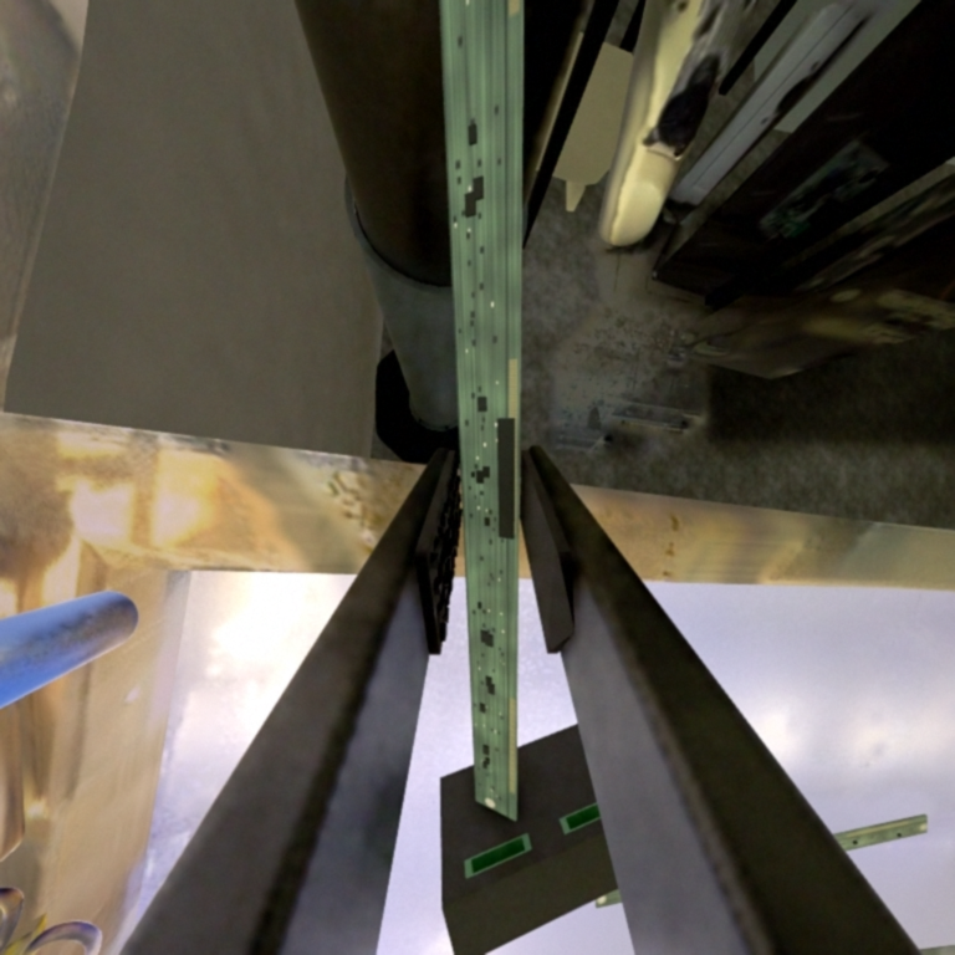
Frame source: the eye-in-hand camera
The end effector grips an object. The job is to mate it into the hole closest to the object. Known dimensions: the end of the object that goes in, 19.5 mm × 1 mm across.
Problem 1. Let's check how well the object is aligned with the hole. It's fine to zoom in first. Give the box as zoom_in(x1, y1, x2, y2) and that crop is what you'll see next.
zoom_in(290, 620, 610, 940)
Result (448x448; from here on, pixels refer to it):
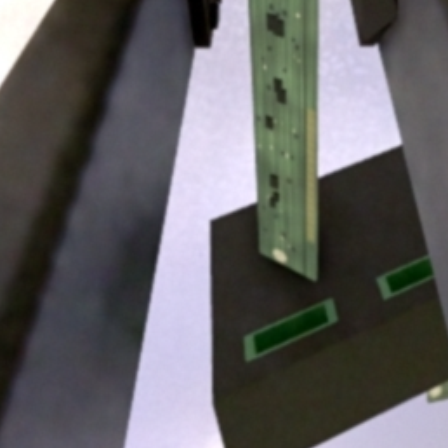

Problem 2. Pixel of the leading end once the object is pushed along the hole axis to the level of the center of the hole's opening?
[290, 275]

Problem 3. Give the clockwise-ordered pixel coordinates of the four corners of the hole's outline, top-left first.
[252, 335], [324, 303], [329, 322], [254, 355]

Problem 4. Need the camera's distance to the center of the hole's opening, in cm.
19.7 cm

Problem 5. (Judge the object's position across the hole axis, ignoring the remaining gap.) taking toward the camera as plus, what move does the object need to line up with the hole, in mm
+12.2 mm

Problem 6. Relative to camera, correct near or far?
Near

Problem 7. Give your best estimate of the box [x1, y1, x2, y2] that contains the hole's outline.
[252, 303, 329, 355]

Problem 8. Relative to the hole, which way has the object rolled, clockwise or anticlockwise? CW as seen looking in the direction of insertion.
Clockwise

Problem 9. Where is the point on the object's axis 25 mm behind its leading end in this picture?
[286, 210]

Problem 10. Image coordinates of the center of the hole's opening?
[290, 328]

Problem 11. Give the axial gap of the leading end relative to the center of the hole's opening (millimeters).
3.9

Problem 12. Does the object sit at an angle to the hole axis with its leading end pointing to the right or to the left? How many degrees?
8.3 degrees left

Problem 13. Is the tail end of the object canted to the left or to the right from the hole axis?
Right

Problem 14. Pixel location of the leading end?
[287, 264]

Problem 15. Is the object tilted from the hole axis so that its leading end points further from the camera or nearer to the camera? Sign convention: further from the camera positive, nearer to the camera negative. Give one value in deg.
15.0

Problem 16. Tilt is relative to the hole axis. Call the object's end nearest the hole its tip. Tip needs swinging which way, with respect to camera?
Toward the camera.

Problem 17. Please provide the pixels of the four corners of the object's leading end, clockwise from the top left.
[260, 248], [316, 277], [316, 281], [259, 252]

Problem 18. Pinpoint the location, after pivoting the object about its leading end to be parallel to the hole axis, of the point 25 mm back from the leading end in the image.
[269, 193]
